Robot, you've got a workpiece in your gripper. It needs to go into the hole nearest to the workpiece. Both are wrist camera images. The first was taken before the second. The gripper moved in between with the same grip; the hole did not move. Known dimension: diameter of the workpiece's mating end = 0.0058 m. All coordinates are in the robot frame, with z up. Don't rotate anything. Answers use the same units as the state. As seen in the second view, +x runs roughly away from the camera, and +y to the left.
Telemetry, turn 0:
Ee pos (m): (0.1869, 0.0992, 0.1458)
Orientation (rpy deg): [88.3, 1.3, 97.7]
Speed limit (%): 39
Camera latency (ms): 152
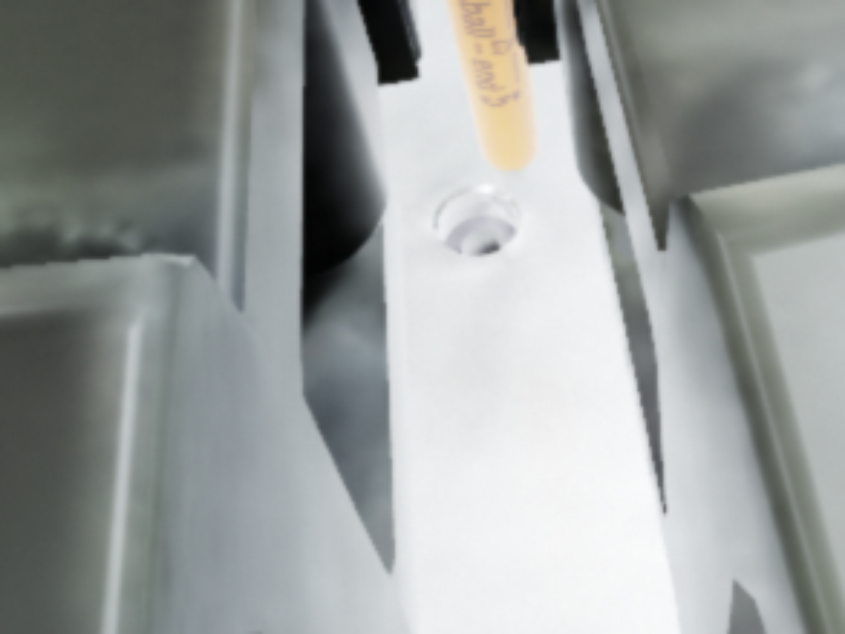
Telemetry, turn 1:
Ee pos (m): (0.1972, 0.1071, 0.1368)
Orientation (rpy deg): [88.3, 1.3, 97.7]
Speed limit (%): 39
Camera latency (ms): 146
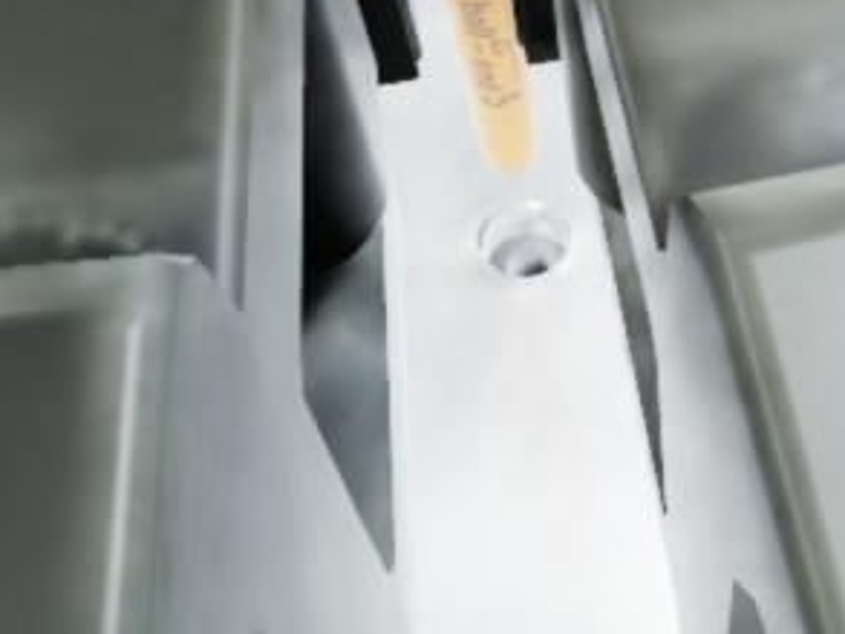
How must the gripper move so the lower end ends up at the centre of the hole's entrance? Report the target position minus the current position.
(-0.0073, -0.0010, -0.0056)
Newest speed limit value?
39%
